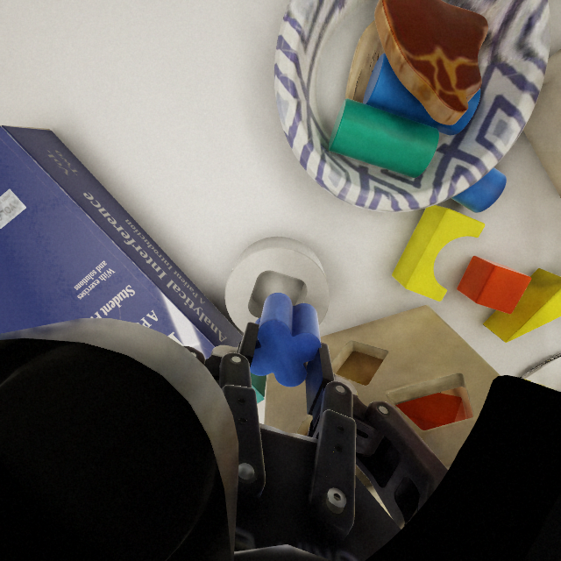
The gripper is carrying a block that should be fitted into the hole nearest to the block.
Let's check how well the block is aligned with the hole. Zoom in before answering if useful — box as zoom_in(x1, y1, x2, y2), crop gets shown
zoom_in(200, 220, 350, 370)
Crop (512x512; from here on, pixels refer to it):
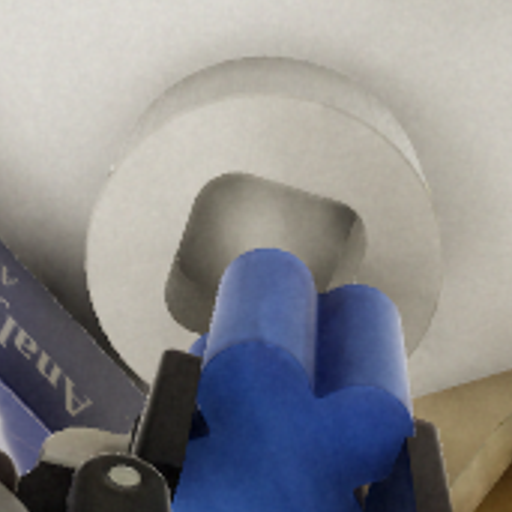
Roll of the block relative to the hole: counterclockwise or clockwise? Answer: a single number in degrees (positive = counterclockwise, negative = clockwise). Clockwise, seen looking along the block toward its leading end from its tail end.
-5
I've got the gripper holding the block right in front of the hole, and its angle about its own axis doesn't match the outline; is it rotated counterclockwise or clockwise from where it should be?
It's rotated 5° clockwise from where it should be.
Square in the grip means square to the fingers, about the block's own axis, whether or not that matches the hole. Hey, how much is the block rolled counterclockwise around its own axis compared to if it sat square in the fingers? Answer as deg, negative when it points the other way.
-7
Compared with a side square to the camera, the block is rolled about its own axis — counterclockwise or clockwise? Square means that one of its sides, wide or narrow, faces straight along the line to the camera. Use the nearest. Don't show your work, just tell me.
clockwise
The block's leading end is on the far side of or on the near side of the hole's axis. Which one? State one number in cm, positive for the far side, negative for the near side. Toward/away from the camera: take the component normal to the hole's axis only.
0.84
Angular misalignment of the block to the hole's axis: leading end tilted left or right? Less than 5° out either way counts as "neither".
neither
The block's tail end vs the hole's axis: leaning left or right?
left
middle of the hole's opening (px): (264, 268)
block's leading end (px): (290, 347)
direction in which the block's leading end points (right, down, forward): [0.04, -0.33, 0.94]
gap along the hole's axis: 1.93 cm
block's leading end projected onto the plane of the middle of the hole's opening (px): (290, 305)
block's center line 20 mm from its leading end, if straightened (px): (291, 399)
